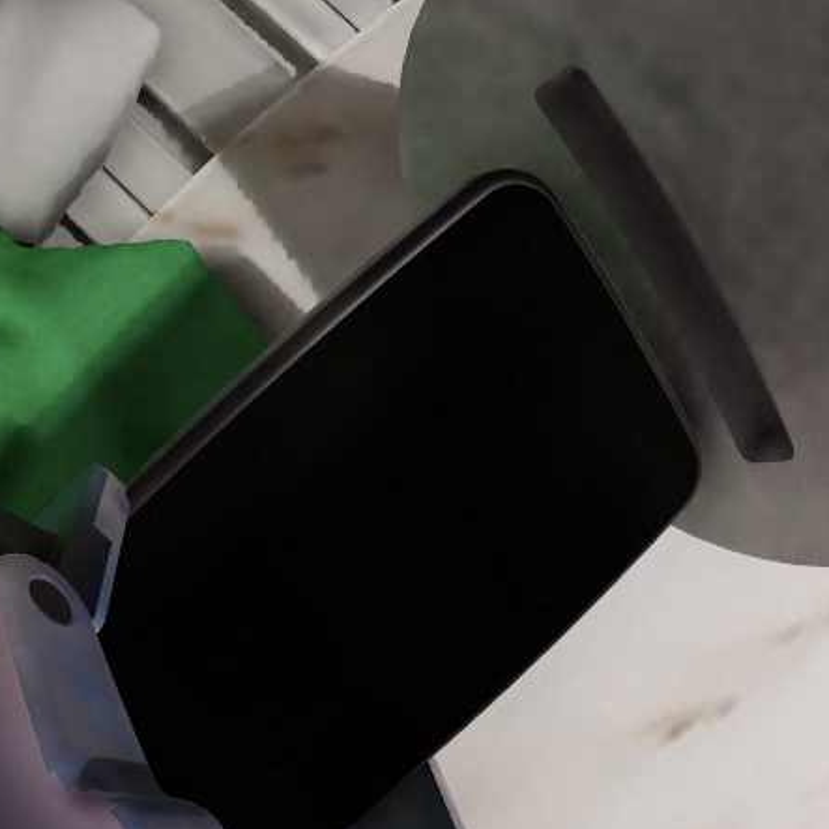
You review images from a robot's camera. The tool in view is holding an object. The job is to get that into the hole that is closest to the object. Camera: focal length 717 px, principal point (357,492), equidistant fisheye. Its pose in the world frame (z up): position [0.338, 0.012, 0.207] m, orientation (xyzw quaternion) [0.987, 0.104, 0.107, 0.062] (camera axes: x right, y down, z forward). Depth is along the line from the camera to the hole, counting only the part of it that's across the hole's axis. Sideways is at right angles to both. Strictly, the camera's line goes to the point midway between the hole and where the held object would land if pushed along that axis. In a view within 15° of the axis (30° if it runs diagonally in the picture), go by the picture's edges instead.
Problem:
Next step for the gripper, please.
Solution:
Tilt the object's tail end 18 degrees closer to the camera, pivoting on its leading end. Turn it 10 degrees counterclockwise, as seen from its tail end. Shift the object 12.2 mm closer to the camera. Then guide it straight in.
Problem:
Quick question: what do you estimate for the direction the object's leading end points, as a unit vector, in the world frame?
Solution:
[0.57, 0.82, 0.02]
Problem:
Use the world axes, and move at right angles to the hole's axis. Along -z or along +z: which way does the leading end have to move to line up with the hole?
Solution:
+z
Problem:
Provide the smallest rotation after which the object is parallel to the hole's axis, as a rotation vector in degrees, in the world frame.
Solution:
[-13, 10, -6]
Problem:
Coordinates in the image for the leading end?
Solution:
(626,324)
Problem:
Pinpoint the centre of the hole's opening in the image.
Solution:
(678,275)
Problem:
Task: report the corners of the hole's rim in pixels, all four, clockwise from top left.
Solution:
(529,93), (576,58), (798,460), (744,463)
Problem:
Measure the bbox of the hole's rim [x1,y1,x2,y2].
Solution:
[529, 58, 798, 463]
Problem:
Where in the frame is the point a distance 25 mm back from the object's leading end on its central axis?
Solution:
(528,420)
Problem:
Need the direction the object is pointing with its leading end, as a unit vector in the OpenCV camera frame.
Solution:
[0.73, -0.68, 0.03]
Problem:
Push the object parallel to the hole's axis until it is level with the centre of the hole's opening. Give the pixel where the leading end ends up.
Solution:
(640,310)
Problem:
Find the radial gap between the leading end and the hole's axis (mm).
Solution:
12.2
